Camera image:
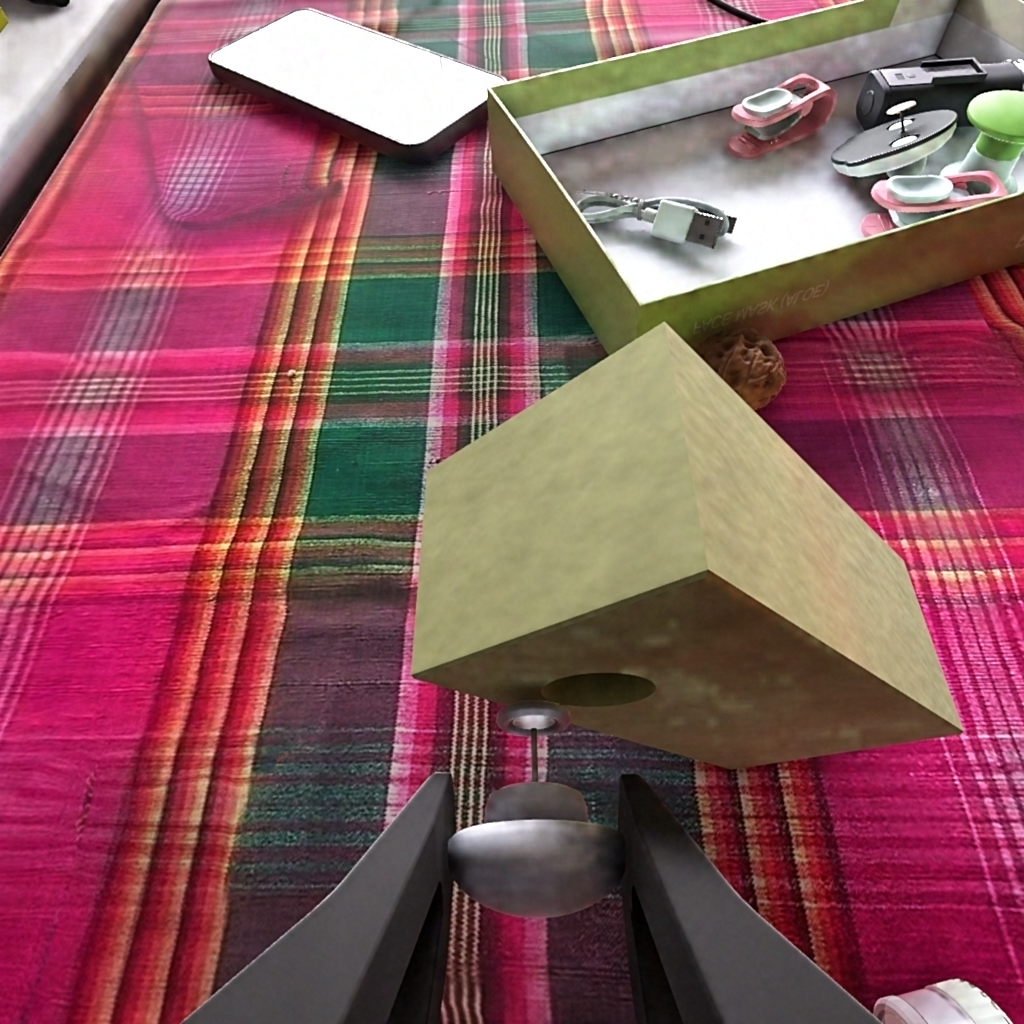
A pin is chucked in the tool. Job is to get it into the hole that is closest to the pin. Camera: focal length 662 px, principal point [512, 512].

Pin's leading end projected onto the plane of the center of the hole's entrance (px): [533, 694]
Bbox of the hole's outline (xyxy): [541, 672, 655, 706]

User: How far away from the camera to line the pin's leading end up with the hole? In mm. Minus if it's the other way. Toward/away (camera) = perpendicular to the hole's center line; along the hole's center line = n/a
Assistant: -0.7
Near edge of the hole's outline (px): [599, 672]

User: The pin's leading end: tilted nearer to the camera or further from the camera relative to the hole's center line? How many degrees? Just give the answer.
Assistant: Further, 5°
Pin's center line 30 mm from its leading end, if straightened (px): [537, 916]
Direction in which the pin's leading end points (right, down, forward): [-0.01, -0.80, 0.60]
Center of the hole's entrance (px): [598, 691]
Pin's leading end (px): [533, 709]

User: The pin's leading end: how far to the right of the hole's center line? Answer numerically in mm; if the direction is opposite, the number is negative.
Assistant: -11.1

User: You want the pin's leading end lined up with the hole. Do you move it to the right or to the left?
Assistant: Right
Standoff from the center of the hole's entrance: 2.6 mm
